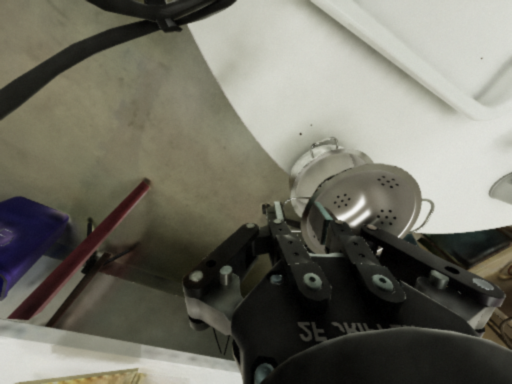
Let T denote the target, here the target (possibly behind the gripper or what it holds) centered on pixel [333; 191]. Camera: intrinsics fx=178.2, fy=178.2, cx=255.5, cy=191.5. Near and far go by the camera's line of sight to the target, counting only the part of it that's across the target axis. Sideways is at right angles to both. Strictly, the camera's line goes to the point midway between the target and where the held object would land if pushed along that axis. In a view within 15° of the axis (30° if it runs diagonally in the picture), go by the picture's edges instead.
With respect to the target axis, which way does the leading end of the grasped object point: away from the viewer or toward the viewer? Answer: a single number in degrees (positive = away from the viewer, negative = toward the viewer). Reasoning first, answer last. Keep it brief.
Leading end at (339, 197)
30 mm back along its center line: (353, 213)
If it were straight, that would be at (355, 215)
The difference has a component of 2.4 px toward the viewer
At about 0.78 px/mm, that's 2.4 / 0.78 = 3.1 mm
Its back end leans asin(3.1 / 30) = 6° that way, so its leading end points away from the viewer
Answer: 6

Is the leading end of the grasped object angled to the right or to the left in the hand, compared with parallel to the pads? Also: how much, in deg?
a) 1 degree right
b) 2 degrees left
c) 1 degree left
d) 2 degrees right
b

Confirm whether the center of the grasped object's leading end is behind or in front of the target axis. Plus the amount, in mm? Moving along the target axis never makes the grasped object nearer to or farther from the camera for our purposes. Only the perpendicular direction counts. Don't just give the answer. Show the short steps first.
Leading end at (339, 197), target at (333, 191)
Gap along the axis ≈ 18.4 mm
Pushed straight in, it lands at (331, 189)
Its miss has a component of 2.8 px toward the viewer
Scale that way ≈ 0.68 px/mm
Offset = 2.8 / 0.68 = 4.1 mm
Answer: 4.1 mm in front

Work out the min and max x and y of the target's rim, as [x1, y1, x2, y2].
[295, 153, 372, 221]

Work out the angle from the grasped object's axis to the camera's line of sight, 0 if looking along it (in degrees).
37

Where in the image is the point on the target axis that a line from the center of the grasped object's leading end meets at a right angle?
(341, 199)
